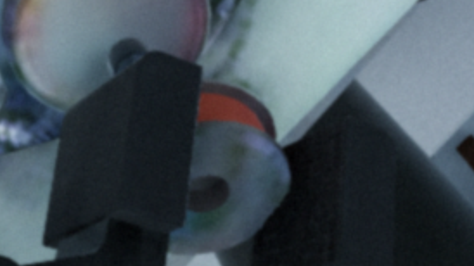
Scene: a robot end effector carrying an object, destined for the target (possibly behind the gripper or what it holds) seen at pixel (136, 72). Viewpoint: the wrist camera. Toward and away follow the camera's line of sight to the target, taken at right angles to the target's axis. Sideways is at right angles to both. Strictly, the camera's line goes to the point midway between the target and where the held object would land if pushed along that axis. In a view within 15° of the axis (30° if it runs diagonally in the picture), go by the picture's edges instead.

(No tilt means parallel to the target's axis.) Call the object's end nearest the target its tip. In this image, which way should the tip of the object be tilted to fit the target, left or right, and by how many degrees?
Left, 11 degrees
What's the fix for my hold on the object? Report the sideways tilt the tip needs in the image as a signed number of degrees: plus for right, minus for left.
-11°
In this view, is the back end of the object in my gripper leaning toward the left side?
Yes
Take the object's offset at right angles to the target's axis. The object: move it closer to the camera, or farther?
Closer
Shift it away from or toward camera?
Toward
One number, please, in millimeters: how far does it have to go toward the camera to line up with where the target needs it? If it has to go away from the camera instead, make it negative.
+9.9 mm
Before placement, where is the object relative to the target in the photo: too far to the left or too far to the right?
It's too far to the right.
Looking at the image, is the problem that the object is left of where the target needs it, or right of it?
It's right of it.
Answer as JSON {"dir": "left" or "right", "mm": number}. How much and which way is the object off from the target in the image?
{"dir": "right", "mm": 1.6}
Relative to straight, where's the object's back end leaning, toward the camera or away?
It's leaning away from the camera.
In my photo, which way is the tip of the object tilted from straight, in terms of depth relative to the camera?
Toward the camera
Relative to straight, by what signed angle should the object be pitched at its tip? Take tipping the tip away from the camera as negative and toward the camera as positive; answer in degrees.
-8°
